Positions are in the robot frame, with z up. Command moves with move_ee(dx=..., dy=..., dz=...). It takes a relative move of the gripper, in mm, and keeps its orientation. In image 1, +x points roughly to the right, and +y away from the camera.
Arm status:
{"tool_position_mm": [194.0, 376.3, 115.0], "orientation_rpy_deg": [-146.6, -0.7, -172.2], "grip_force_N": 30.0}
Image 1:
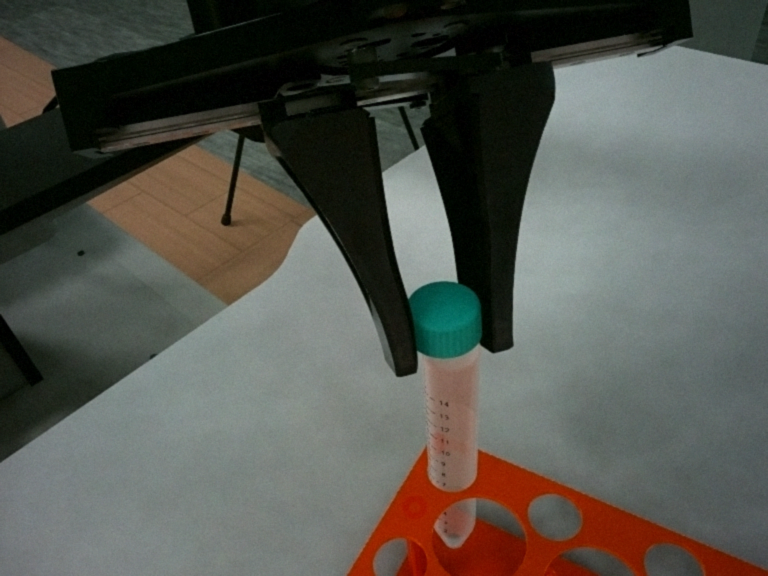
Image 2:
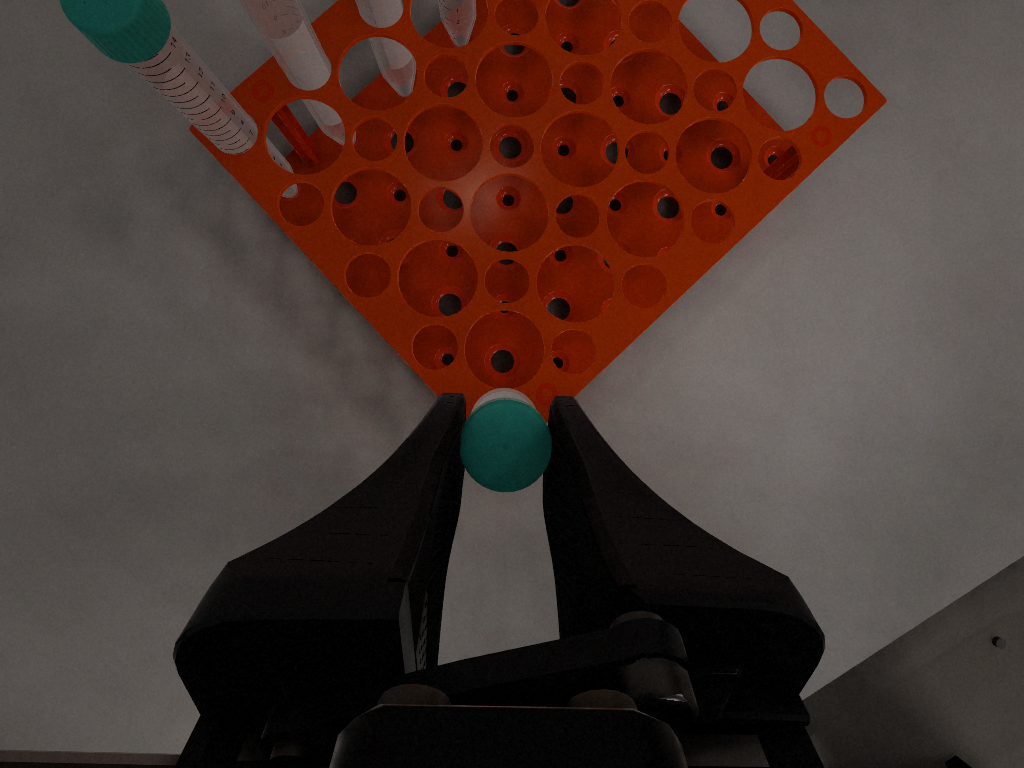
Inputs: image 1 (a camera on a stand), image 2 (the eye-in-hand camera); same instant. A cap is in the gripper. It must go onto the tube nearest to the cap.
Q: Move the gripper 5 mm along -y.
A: move_ee(dx=0.0, dy=-5.0, dz=0.0)
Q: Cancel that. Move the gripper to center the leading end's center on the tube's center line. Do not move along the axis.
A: move_ee(dx=1.0, dy=-4.5, dz=0.0)
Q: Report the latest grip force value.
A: 30.0 N
